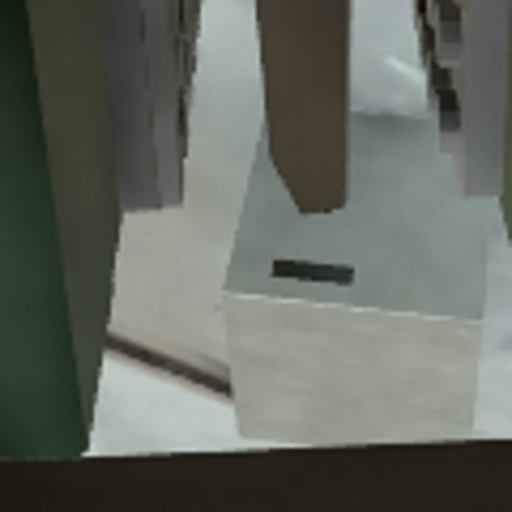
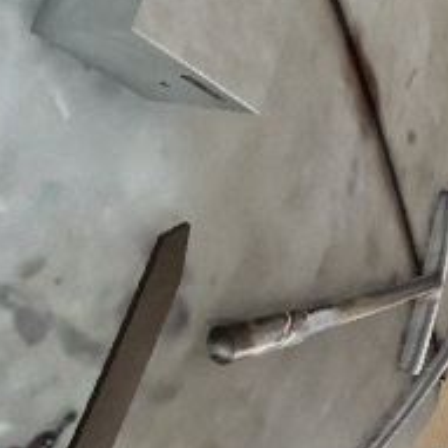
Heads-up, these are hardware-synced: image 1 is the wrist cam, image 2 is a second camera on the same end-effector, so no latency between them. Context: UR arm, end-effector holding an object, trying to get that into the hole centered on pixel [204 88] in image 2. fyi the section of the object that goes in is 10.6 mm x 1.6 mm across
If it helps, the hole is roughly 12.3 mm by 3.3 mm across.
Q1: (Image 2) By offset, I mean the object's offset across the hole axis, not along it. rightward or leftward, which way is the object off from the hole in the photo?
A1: rightward

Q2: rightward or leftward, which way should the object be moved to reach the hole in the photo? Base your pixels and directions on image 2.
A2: leftward

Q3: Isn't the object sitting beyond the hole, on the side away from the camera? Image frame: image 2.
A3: No

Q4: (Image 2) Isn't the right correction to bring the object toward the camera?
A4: No
